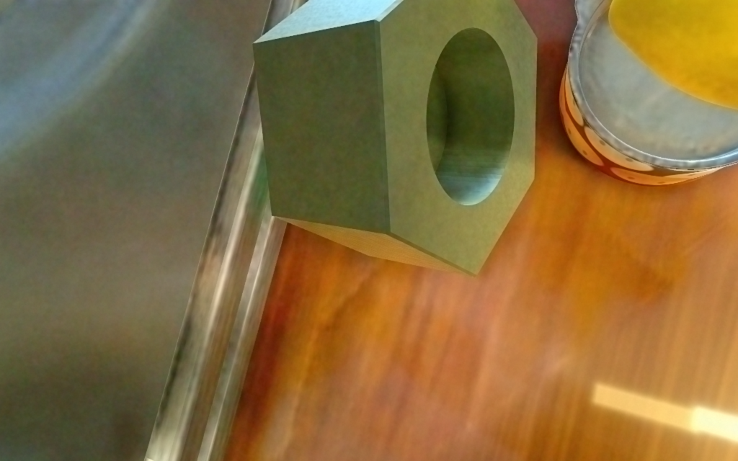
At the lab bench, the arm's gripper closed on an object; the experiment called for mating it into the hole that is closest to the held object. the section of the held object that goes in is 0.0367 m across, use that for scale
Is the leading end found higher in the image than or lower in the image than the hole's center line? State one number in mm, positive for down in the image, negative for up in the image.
-18
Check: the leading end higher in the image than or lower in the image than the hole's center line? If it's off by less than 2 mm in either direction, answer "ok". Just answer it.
Higher
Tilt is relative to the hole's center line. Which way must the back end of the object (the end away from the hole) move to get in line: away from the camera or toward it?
Away from the camera
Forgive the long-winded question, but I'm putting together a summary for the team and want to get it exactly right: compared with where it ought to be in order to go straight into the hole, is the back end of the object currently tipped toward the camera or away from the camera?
Toward
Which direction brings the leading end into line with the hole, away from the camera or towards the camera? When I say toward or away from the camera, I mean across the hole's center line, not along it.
Towards
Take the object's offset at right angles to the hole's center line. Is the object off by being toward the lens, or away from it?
Away from the lens, 11 mm.
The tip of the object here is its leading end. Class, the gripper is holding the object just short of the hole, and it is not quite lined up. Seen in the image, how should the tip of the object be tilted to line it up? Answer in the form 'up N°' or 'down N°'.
up 2°
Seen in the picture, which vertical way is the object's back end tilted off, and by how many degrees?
Up, 2°
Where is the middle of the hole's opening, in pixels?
(475, 119)
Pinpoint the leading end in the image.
(610, 16)
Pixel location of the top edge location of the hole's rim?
(473, 27)
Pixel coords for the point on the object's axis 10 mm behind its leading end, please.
(667, 6)
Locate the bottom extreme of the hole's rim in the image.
(477, 203)
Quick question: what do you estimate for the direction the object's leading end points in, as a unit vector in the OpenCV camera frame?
[-0.71, -0.10, 0.70]
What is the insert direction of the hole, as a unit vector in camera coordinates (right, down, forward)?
[-0.75, -0.12, 0.65]
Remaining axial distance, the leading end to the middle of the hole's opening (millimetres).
24 mm
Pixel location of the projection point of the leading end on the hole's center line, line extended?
(587, 116)
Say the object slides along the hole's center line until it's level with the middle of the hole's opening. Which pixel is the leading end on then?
(497, 33)
